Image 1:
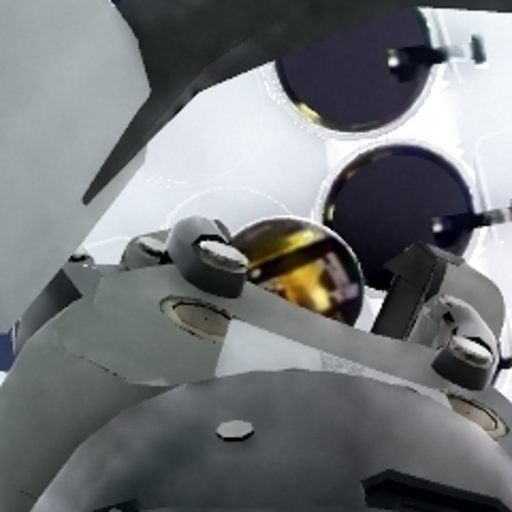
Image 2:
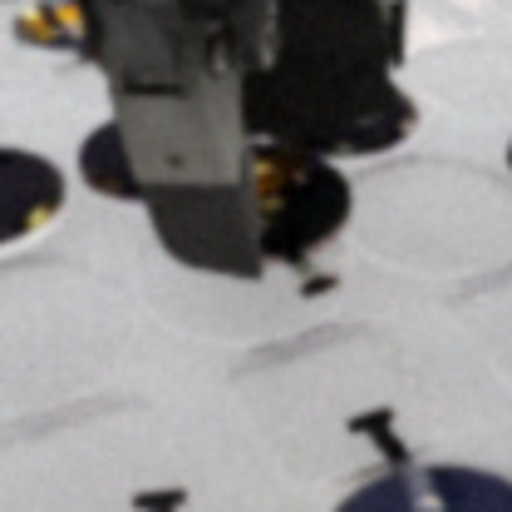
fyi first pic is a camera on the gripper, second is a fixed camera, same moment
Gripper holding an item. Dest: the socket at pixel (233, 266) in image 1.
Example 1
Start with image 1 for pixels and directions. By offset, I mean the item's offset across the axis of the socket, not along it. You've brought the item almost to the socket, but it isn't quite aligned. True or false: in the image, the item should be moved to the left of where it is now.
True

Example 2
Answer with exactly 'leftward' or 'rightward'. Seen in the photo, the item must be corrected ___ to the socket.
leftward
